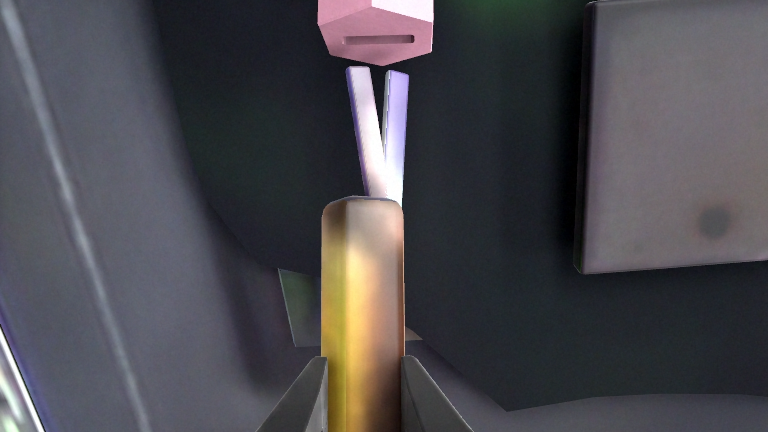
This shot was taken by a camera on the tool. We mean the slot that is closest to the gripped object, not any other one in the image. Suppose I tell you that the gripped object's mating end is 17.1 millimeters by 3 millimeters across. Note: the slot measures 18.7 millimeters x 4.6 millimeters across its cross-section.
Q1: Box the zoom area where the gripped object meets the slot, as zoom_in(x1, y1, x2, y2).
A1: zoom_in(240, 0, 590, 350)
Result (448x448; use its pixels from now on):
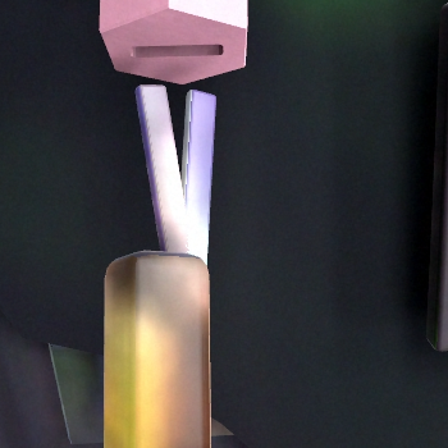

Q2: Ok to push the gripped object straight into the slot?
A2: Not yet. Roll the gripped object 30 degrees counterclockwise, as seen from its rear end. Then push it straight in.

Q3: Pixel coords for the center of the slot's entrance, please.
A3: (176, 51)

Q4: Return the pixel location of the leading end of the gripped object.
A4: (176, 87)

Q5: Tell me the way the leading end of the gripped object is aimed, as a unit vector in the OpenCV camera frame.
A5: [0.00, -0.99, 0.11]

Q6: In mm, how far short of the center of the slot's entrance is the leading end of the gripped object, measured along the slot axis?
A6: 7.5 mm

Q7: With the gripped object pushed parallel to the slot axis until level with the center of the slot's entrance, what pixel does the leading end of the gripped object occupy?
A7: (177, 52)

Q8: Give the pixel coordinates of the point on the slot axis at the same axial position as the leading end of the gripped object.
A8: (176, 86)

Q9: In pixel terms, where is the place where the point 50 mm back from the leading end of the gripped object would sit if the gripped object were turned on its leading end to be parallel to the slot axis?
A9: (174, 340)

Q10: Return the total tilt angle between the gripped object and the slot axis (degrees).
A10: 1 degree
